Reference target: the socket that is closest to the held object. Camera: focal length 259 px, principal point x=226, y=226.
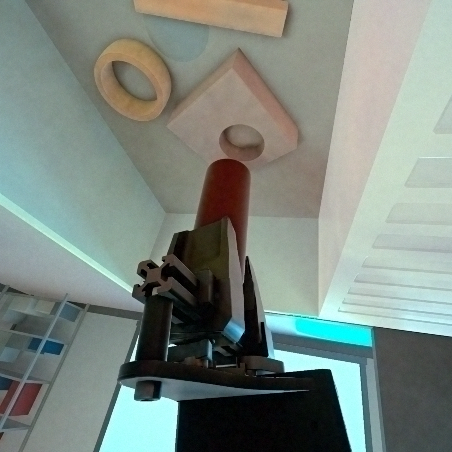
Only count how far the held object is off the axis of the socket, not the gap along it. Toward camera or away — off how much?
6.7 mm away from the camera.
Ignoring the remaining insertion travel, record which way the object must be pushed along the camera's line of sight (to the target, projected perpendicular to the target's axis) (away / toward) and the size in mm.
Toward, 6.7 mm
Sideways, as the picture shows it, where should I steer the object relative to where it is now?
Further right
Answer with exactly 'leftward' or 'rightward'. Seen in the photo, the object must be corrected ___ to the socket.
rightward
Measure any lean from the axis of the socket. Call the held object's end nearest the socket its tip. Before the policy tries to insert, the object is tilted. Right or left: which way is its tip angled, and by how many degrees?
Left, 3.8 degrees
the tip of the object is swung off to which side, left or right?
left
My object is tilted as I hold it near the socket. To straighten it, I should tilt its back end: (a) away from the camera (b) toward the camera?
a
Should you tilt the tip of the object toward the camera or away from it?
toward
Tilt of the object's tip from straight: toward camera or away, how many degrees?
Away, 5.5°
